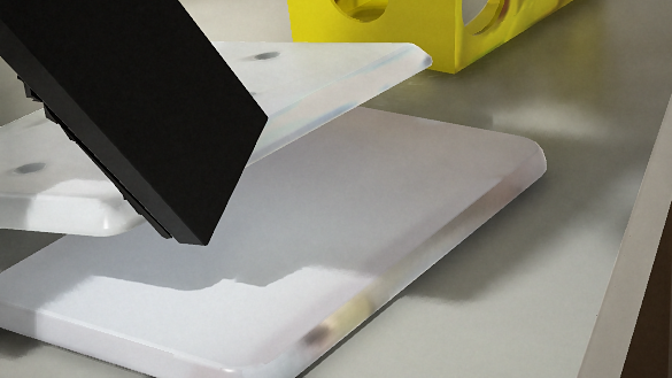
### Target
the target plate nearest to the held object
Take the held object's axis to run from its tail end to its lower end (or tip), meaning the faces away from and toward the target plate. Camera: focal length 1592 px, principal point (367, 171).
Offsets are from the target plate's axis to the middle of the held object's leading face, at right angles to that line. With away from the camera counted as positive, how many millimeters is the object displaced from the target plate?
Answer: 20.1 mm
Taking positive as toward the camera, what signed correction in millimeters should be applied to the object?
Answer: +20.1 mm
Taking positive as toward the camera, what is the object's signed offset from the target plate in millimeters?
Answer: -20.1 mm
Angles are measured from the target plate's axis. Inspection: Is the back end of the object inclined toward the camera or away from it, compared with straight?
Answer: The back end is inclined 6° away from the camera.
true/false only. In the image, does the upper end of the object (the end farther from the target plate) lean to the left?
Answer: true
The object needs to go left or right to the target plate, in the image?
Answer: Right
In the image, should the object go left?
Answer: No
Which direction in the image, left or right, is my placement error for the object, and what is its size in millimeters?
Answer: Left, 23.1 mm
